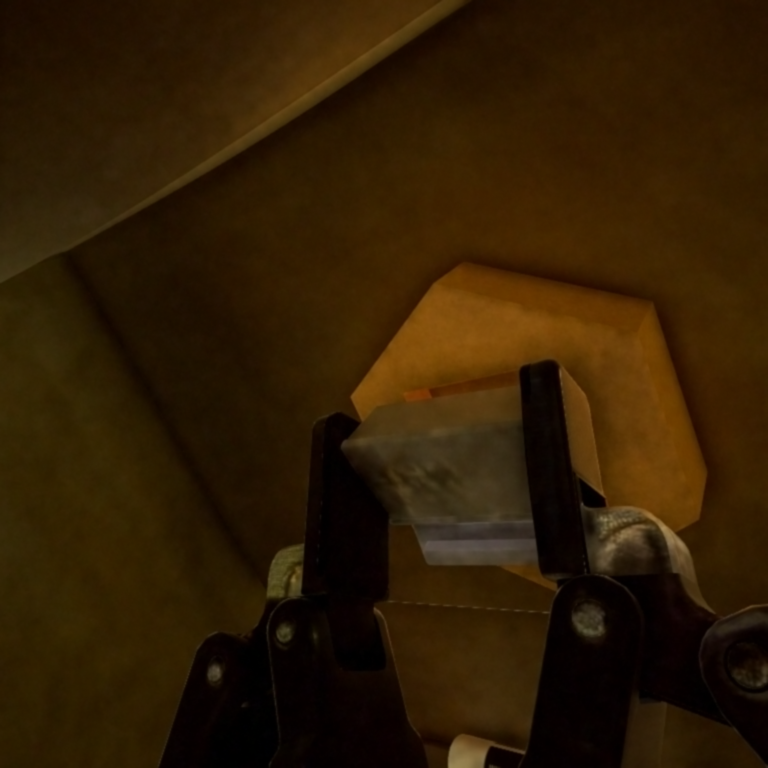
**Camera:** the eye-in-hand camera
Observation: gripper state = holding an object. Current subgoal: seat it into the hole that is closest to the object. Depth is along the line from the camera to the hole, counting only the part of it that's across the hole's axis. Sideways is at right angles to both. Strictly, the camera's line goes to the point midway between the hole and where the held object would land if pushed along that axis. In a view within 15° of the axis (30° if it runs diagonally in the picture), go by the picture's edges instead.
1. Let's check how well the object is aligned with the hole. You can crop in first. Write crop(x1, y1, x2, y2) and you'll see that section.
crop(310, 220, 730, 640)
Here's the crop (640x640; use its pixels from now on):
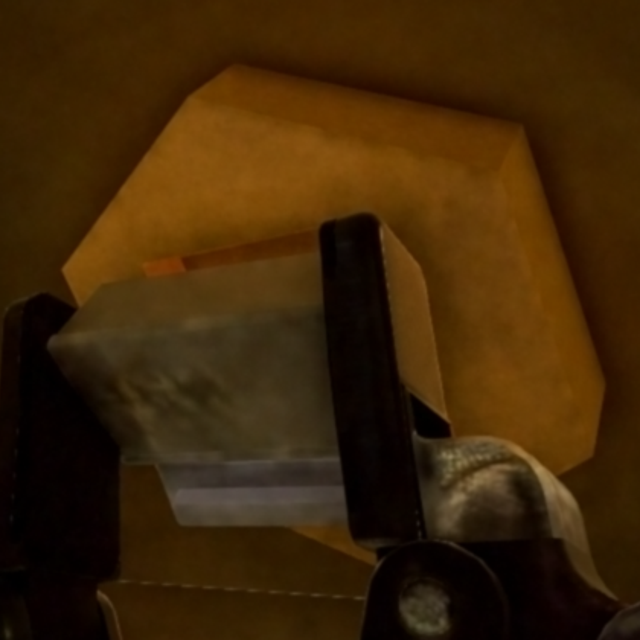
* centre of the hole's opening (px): (292, 353)
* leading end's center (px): (264, 384)
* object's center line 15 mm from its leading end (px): (237, 443)
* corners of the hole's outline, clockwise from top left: (140, 263), (372, 214), (461, 452), (230, 461)
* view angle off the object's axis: 37°
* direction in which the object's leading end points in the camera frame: [0.39, -0.43, 0.82]
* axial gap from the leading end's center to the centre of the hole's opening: 16.8 mm
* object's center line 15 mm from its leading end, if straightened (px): (224, 443)
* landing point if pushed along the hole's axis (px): (302, 329)
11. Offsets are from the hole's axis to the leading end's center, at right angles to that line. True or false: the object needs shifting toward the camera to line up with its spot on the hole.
False
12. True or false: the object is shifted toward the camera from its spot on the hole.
True
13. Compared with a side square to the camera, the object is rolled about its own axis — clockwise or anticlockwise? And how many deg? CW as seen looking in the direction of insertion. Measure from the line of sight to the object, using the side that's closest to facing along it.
anticlockwise, 36°
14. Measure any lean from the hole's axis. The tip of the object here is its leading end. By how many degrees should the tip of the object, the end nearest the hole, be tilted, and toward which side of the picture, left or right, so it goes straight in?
6° to the right
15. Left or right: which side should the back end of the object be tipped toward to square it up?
Left
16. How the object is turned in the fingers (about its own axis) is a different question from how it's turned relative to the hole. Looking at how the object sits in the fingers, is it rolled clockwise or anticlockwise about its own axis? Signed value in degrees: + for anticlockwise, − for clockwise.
-6
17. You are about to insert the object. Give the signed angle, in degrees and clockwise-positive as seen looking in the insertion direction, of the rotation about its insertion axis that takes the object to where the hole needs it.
-6°
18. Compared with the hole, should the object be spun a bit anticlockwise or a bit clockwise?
anticlockwise
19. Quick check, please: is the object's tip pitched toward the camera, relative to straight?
No
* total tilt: 8°
